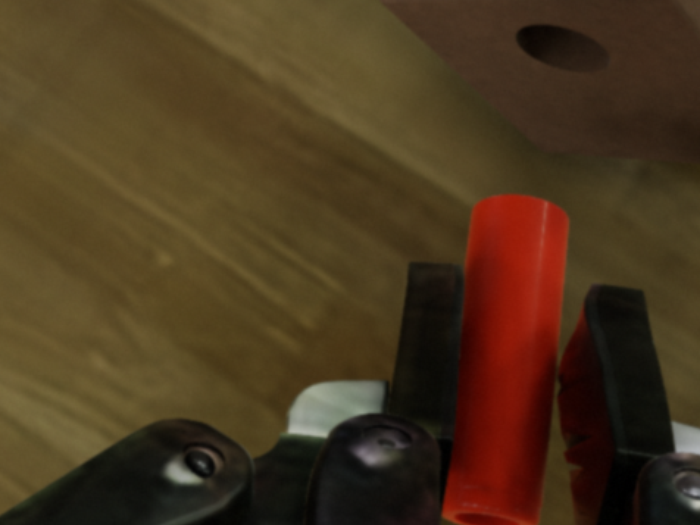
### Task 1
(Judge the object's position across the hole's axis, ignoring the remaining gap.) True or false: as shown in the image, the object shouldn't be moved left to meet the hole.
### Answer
False
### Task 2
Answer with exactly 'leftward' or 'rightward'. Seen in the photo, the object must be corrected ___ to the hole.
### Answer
leftward
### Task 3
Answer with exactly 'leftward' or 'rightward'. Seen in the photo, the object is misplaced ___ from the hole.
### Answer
rightward
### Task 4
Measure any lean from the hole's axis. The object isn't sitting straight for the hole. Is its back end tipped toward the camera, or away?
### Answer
Toward
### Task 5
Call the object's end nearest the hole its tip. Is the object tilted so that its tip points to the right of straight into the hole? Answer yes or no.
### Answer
no
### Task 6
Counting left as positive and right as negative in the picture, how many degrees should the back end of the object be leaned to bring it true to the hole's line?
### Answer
10°
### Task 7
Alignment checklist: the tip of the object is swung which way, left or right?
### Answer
left
